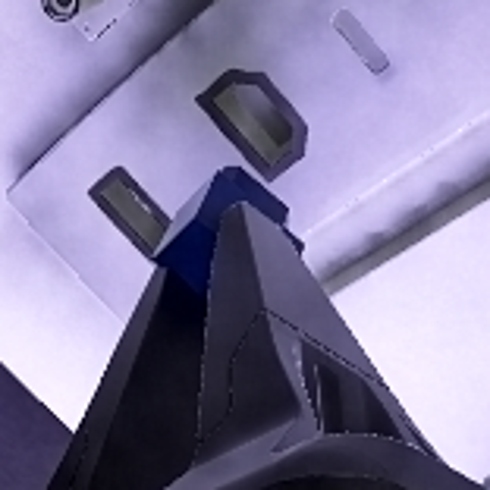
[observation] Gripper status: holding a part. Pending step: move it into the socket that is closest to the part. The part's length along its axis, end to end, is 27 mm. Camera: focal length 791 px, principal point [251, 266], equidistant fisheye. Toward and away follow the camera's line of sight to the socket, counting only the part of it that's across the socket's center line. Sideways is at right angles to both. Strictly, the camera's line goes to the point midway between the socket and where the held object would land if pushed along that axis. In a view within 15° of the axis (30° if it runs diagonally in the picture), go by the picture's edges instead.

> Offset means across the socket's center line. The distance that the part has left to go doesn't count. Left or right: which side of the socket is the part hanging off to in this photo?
right

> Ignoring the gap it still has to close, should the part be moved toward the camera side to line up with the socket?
Yes

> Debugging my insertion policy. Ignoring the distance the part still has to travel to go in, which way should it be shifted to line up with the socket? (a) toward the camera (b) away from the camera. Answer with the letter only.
a

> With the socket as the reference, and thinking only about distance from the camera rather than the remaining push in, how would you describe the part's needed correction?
Closer to the camera
